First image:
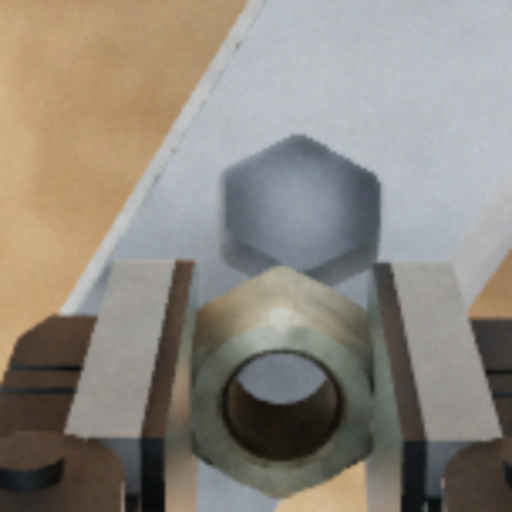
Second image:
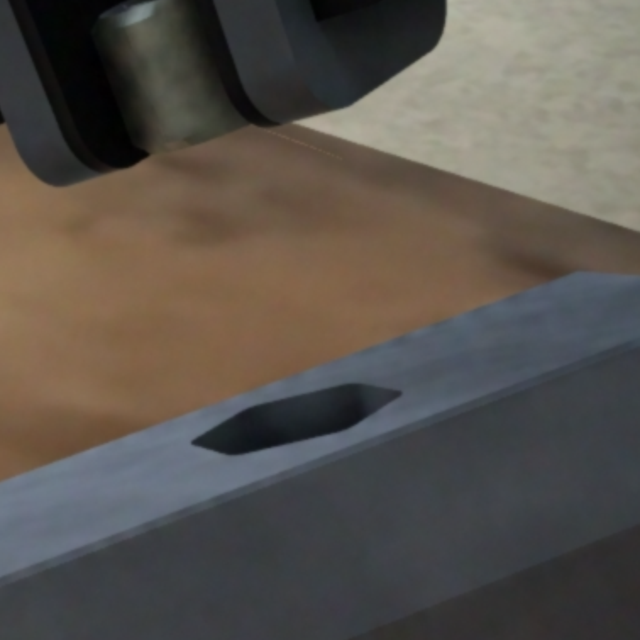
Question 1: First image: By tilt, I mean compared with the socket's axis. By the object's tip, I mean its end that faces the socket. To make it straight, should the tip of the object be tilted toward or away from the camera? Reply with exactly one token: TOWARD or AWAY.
TOWARD

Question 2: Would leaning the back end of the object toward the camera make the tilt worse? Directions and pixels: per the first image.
Yes

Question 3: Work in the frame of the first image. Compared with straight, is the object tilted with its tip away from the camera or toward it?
It's tilted with its tip away from the camera.

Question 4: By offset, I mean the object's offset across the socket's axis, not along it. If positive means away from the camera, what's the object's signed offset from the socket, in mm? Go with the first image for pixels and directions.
+1.6 mm

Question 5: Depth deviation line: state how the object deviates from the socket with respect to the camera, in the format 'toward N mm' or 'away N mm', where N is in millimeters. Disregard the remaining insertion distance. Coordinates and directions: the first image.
away 1.6 mm

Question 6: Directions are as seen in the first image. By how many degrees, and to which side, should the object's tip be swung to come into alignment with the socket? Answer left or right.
3 degrees, right

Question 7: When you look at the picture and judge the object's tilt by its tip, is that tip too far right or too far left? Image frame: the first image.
The tip is too far left.
